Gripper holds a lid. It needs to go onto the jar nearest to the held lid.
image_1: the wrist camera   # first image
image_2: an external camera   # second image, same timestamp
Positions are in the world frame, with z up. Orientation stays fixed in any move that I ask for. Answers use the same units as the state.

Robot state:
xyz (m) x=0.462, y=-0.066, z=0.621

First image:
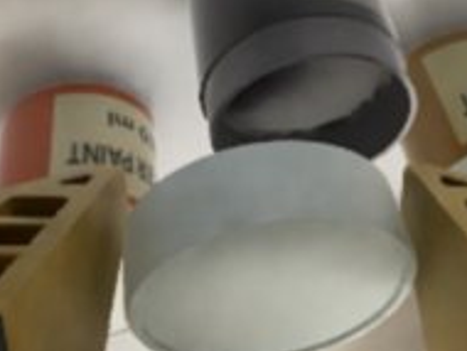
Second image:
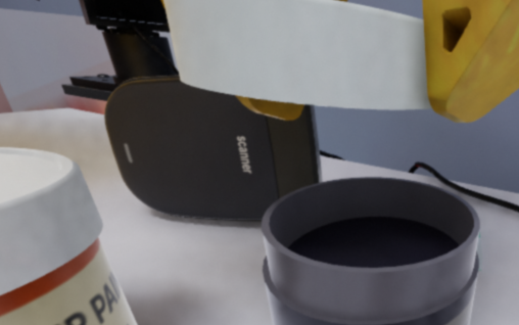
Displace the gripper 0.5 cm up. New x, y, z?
x=0.462, y=-0.066, z=0.626
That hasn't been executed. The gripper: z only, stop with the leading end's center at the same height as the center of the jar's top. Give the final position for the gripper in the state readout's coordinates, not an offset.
x=0.462, y=-0.066, z=0.597
